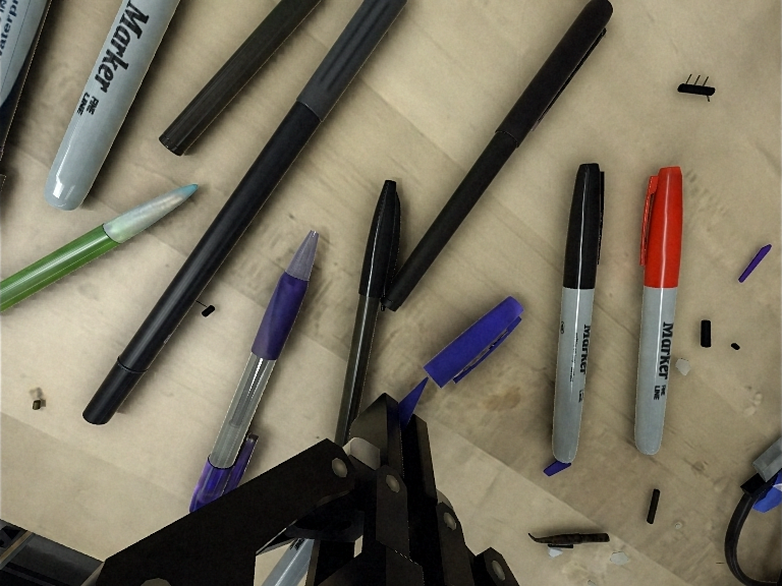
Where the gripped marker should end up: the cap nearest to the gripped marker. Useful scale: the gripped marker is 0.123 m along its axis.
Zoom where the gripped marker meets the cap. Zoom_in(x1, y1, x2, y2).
zoom_in(360, 320, 470, 430)
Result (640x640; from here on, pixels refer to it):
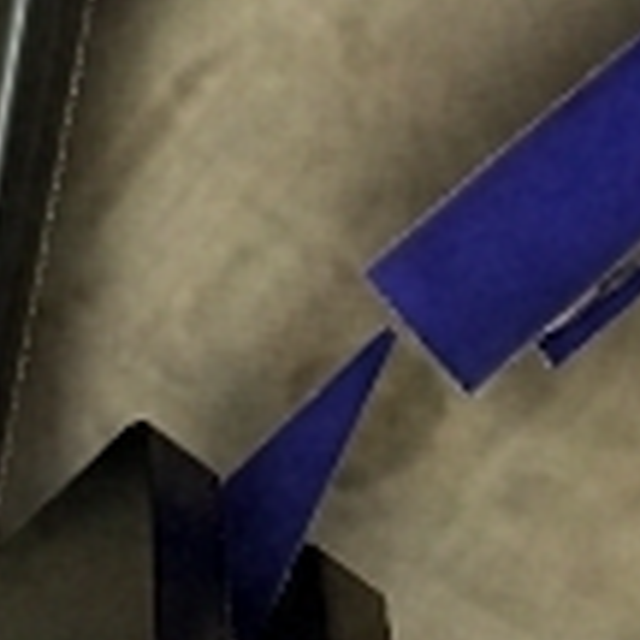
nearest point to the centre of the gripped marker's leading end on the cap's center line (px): (404, 344)
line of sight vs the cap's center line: 90°
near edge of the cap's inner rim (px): (416, 334)
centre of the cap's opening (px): (415, 334)
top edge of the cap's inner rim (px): (372, 283)
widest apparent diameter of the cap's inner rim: 132 px
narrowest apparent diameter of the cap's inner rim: 1 px
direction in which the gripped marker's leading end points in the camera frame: [0.60, -0.79, 0.13]
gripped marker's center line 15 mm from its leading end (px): (261, 512)
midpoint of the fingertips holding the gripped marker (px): (161, 595)
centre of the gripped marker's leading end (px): (391, 330)
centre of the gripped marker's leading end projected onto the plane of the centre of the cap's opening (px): (404, 319)
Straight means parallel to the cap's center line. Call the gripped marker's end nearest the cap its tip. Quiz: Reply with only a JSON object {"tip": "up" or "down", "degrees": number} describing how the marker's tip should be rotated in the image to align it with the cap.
{"tip": "down", "degrees": 13}
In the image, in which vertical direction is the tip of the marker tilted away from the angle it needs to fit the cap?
Up
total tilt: 13°
